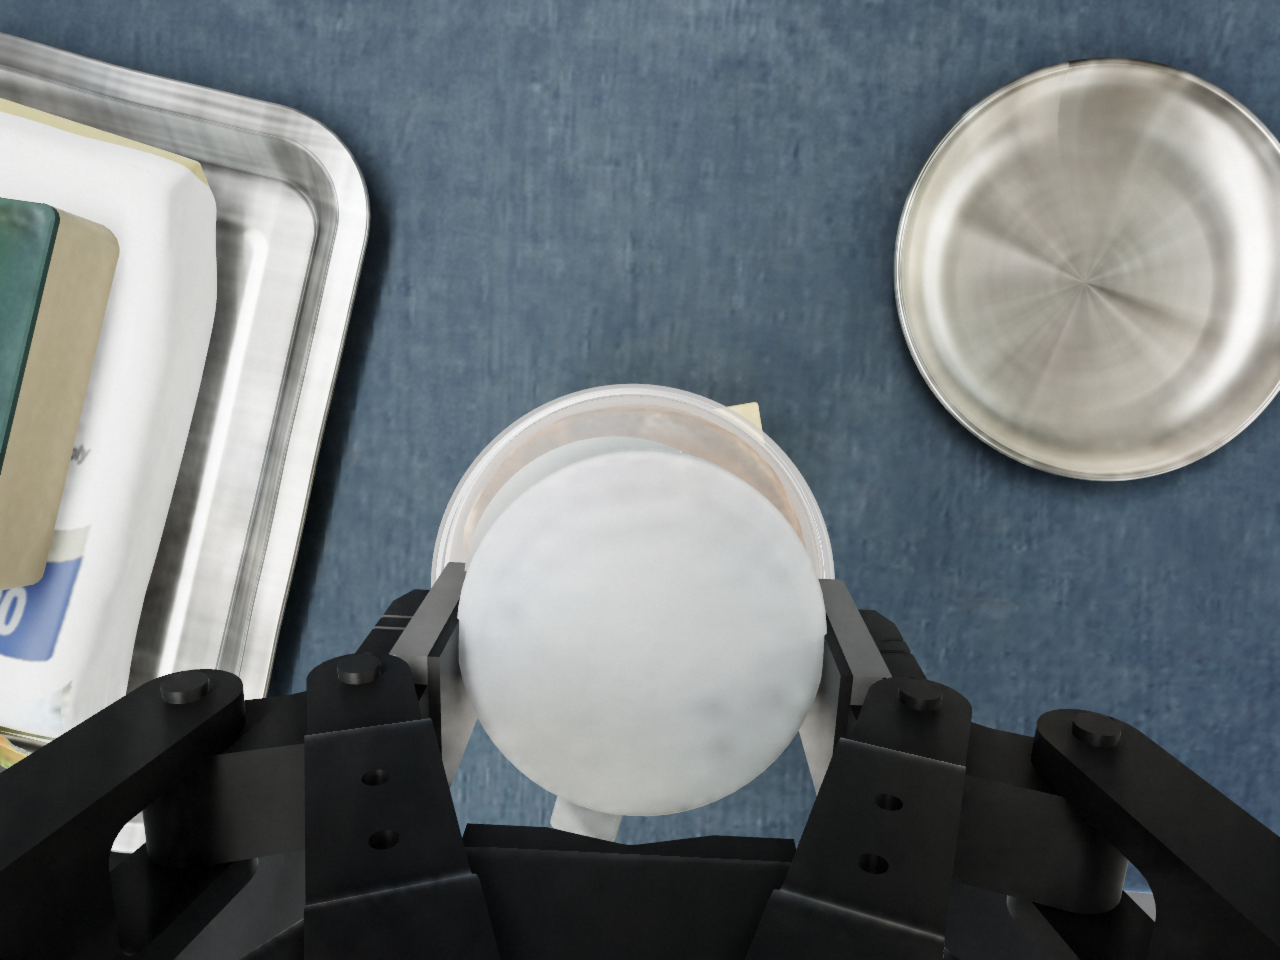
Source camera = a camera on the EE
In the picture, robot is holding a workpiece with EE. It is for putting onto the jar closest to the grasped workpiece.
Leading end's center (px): (641, 621)
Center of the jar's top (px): (615, 588)
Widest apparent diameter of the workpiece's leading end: 346 px
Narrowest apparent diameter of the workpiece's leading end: 339 px
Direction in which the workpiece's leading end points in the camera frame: [0.01, -0.07, 1.00]
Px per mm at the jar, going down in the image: 6.3
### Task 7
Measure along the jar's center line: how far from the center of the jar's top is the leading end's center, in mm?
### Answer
Can't tell exactly when looking along the axis: about 0 to 15 mm. A look from the side would settle it.
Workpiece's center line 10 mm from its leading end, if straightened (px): (641, 633)
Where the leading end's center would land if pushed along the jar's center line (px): (642, 613)
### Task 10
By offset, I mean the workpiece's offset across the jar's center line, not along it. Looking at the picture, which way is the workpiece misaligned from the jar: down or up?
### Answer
Down
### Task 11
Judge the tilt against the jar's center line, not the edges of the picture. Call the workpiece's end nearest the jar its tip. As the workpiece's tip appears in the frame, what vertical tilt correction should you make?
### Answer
Tip tilted down
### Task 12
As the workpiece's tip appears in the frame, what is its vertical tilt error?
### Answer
Tip tilted up
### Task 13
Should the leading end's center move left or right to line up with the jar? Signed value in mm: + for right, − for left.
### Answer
-4
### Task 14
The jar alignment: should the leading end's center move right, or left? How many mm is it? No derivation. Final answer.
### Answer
Left, 4 mm
